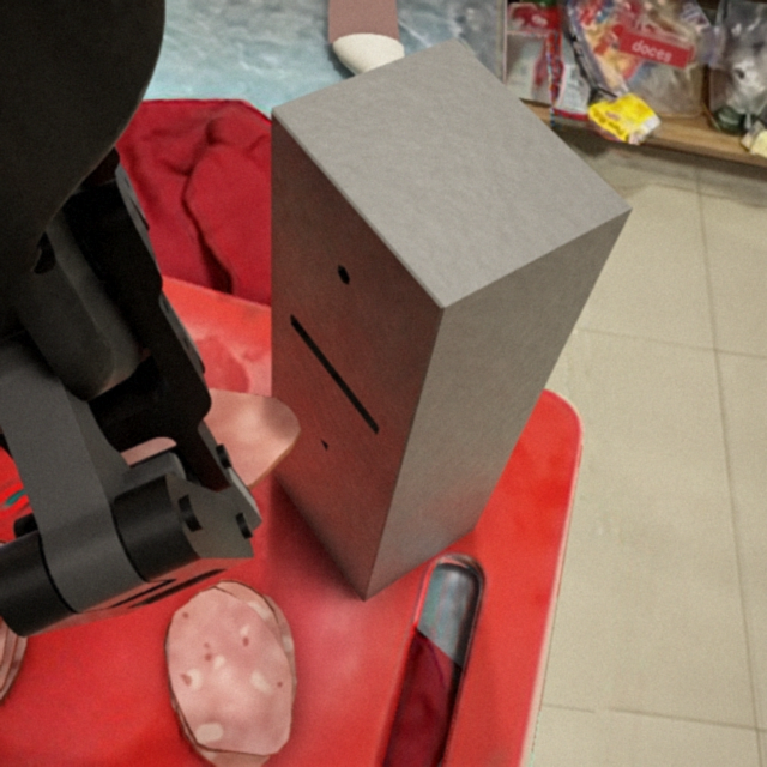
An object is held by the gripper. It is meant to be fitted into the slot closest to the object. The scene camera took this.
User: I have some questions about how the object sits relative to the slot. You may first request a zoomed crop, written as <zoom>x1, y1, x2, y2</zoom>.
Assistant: <zoom>170, 260, 450, 540</zoom>
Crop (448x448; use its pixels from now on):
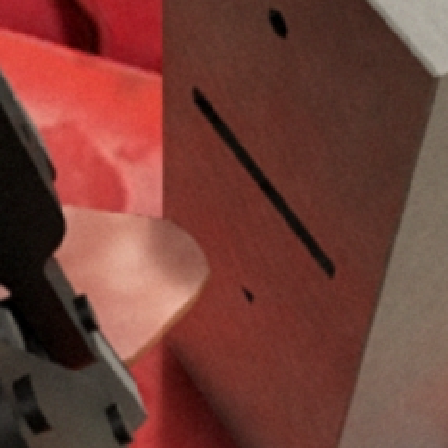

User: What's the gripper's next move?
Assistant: Tilt the object's rear end 10° toward the bottom of the picture, pivoting on its leading end. Twist it 19° clockwise, as seen from its rear end. Shift the object 5 mm toward the top of the picture. Then push it straight in.

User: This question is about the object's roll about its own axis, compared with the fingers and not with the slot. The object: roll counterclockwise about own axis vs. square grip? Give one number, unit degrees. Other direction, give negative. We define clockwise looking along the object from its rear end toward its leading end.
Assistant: 19
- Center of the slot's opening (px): (261, 179)
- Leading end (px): (199, 247)
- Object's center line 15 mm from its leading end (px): (114, 274)
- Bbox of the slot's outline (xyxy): [192, 88, 334, 274]
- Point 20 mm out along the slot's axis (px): (159, 233)
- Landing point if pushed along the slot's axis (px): (275, 206)
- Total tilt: 10°
